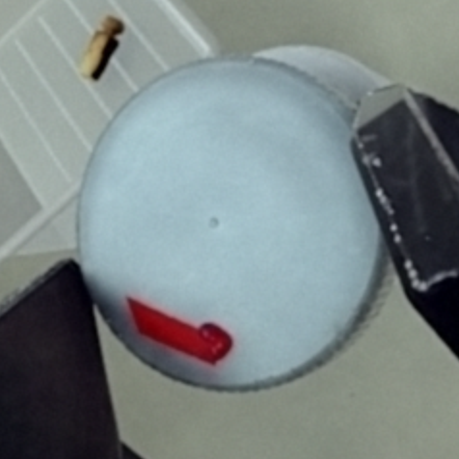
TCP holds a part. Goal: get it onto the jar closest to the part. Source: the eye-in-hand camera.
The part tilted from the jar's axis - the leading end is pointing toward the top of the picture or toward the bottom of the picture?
up
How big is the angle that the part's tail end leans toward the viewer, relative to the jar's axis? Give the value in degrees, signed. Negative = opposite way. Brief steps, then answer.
Leading end at (241, 224)
10 mm back along its center line: (212, 222)
If it were straight, that would be at (218, 220)
The difference has a component of 5.2 px away from the viewer
At about 6.68 px/mm, that's 5.2 / 6.68 = 0.8 mm
Its tail end leans asin(0.8 / 10) = 5° that way, so its leading end points toward the viewer
=> -5
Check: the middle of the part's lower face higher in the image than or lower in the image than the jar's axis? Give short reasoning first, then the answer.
Leading end at (241, 224), jar at (284, 166)
Gap along the axis ≈ 17.0 mm
Pushed straight on, it lands at (271, 228)
Its miss has a component of 63.5 px toward the bottom of the picture
Scale that way ≈ 5.66 px/mm
Offset = 63.5 / 5.66 = 11.2 mm
=> lower
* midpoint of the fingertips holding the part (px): (219, 212)
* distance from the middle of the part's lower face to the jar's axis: 11.3 mm
